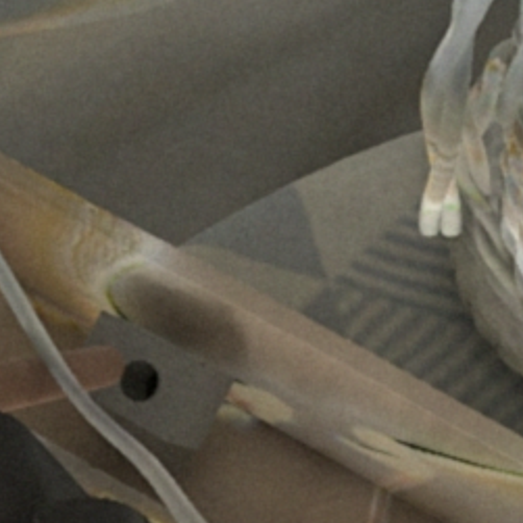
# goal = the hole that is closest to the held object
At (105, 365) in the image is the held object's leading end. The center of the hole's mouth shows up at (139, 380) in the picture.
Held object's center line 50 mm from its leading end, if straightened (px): (10, 332)
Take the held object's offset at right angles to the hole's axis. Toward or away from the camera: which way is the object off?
Toward the camera
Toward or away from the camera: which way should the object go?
Away from the camera
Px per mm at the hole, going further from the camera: 3.7
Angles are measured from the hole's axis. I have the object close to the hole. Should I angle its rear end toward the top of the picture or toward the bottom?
Top
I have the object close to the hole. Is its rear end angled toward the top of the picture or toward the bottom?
Bottom
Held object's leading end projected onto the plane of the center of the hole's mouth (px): (152, 381)
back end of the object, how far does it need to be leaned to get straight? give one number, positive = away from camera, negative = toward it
+10°
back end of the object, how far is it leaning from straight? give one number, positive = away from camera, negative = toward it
-10°
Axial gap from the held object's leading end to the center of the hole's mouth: 30.3 mm
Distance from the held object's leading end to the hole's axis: 3.5 mm
